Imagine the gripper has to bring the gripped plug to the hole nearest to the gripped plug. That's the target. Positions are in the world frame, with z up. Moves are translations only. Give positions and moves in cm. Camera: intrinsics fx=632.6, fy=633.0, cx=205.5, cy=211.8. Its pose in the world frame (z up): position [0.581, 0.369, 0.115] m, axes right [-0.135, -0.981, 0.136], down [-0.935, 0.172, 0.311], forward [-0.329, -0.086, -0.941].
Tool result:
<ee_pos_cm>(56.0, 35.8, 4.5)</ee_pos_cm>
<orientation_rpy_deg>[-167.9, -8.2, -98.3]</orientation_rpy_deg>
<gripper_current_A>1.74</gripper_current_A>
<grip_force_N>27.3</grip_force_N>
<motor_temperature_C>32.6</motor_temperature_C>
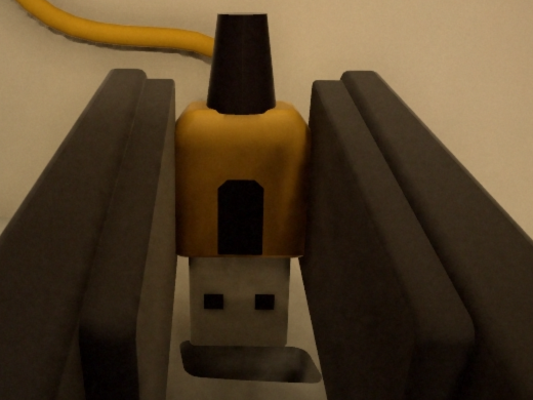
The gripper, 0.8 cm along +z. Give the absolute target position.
(56.0, 35.8, 5.3)

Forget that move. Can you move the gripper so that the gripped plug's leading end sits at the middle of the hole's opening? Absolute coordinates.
(55.7, 35.7, 4.6)
